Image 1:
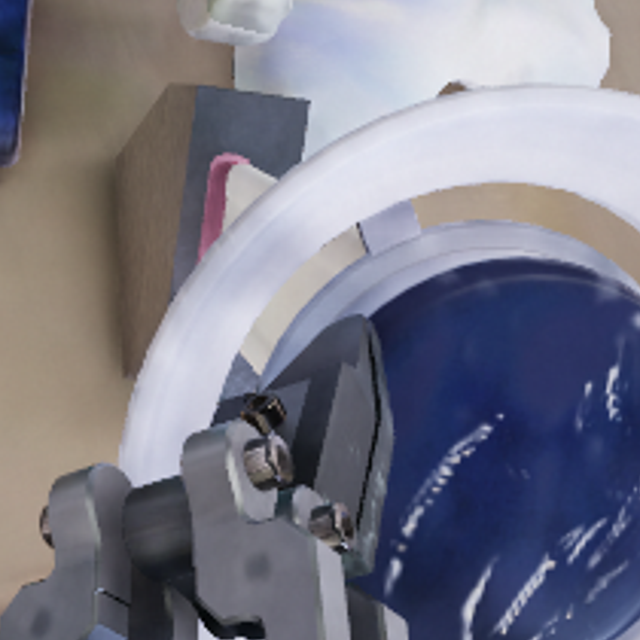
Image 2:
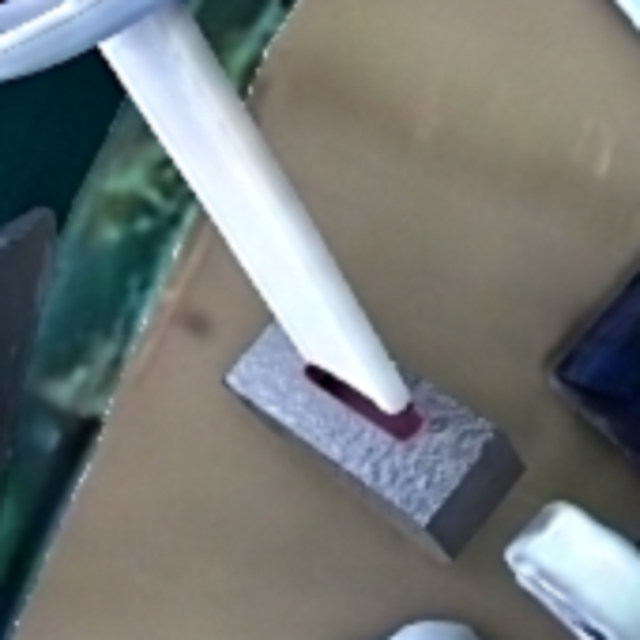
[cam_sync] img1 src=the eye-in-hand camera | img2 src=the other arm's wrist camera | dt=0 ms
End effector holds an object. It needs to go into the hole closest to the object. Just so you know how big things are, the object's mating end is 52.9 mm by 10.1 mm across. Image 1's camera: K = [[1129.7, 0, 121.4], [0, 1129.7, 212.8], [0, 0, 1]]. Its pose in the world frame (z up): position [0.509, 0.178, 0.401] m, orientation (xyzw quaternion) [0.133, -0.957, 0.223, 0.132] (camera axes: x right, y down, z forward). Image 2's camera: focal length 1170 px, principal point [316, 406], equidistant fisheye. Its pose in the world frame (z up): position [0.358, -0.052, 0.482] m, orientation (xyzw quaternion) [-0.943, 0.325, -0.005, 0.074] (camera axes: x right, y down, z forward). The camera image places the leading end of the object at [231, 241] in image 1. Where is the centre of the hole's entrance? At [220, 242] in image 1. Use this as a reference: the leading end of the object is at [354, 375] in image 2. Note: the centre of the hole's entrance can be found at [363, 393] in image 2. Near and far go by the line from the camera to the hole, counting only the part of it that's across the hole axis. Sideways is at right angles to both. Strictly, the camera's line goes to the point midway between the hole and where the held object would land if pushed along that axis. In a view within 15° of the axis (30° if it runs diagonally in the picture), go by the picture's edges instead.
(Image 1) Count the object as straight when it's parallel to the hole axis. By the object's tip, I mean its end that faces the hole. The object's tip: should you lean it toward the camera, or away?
toward
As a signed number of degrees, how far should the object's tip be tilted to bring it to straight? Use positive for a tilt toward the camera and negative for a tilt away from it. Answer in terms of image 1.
+4.5°
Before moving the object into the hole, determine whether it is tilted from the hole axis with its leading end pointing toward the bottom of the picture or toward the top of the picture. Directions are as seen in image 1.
Up
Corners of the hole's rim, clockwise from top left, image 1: [213, 159], [249, 164], [227, 322], [191, 319]
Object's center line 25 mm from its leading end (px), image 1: [250, 257]
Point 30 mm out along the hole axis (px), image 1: [251, 255]
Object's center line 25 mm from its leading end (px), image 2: [327, 331]
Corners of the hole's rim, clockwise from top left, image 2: [323, 345], [431, 414], [406, 445], [299, 373]
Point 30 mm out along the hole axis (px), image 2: [329, 351]
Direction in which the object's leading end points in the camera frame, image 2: [0.38, 0.57, 0.73]
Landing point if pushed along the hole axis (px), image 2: [369, 393]
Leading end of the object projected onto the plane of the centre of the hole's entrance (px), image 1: [218, 235]
